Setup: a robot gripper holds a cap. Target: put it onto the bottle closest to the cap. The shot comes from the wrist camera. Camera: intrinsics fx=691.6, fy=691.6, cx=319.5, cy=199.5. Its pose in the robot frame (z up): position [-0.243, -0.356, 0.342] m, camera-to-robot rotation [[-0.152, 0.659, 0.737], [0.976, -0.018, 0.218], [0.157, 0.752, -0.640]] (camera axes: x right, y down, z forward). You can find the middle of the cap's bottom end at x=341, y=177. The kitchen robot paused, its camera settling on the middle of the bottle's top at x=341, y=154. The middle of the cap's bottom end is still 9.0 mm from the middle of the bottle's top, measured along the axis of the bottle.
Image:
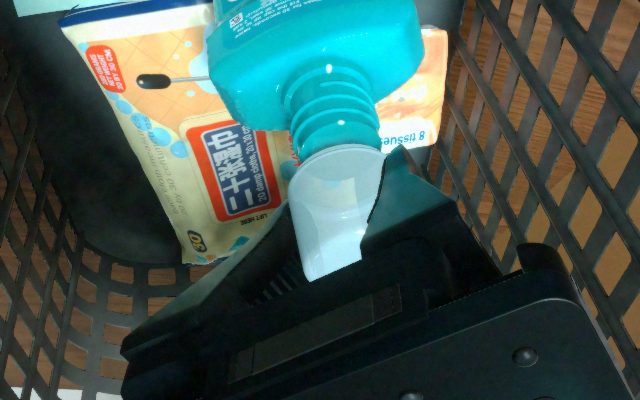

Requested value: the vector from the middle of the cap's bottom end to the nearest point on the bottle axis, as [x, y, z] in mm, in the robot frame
[-0.7, 1.4, 0.0]

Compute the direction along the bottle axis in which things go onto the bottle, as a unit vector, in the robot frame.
[0.00, 0.00, -1.00]

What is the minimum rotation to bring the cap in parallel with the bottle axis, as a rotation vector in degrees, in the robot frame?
[1, -3, 0]

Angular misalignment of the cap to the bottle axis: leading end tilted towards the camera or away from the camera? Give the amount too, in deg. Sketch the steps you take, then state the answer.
Leading end at x=341, y=177
20 mm back along its center line: x=354, y=231
If it were straight, that would be at x=354, y=228
The difference has a component of 2.4 px away from the camera
At about 2.1 px/mm, that's 2.4 / 2.1 = 1.1 mm
Its tail end leans asin(1.1 / 20) = 3° that way, so its leading end points towards the camera
Answer: towards, 3°

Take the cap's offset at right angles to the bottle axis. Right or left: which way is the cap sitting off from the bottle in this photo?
left

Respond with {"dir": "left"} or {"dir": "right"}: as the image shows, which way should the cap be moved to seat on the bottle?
{"dir": "right"}

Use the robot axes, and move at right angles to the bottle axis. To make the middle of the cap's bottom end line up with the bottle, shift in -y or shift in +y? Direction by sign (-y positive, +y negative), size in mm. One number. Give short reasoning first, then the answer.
Move right ≈ 1.6 mm, along [-0.34, 0.94, 0.00]
Move away from the camera ≈ -0.2 mm, along [0.94, 0.34, 0.00]
y: 1.6 × 0.94 + -0.2 × 0.34 = 1.4 mm
Answer: -1.4

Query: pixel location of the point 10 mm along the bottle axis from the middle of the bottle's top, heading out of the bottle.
x=347, y=178

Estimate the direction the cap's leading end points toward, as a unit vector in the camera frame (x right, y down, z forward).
[-0.17, -0.79, 0.60]

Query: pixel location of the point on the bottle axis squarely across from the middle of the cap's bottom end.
x=346, y=175

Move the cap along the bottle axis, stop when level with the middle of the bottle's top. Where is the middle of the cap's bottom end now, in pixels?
x=336, y=156
